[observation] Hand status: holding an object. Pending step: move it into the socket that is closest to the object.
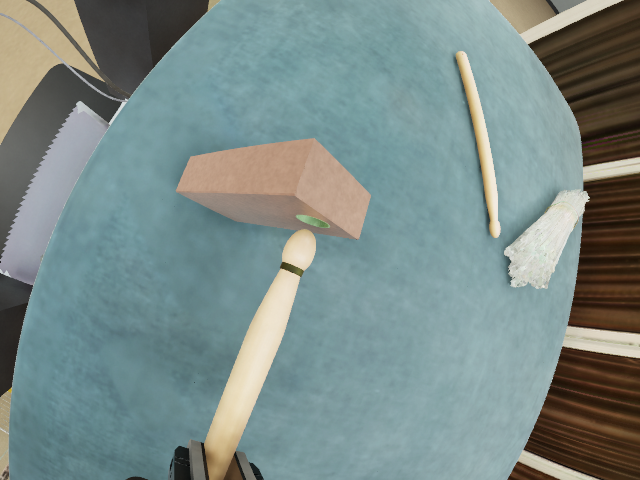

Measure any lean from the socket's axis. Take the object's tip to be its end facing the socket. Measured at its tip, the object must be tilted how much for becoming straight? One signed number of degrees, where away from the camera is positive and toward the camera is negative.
-2°
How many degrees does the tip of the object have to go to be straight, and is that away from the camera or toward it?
2°, toward the camera
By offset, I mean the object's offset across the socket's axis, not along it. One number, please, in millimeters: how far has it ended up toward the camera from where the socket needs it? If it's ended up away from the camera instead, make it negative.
-5.4 mm
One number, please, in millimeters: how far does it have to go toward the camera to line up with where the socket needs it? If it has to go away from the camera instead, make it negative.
+5.4 mm
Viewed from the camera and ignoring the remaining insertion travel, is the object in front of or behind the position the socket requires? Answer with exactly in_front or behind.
behind
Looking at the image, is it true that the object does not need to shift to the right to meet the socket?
No
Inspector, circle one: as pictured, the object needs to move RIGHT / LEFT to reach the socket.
Right
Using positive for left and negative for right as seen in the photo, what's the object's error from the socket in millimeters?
+0.8 mm
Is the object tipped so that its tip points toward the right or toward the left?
Its tip points toward the right.
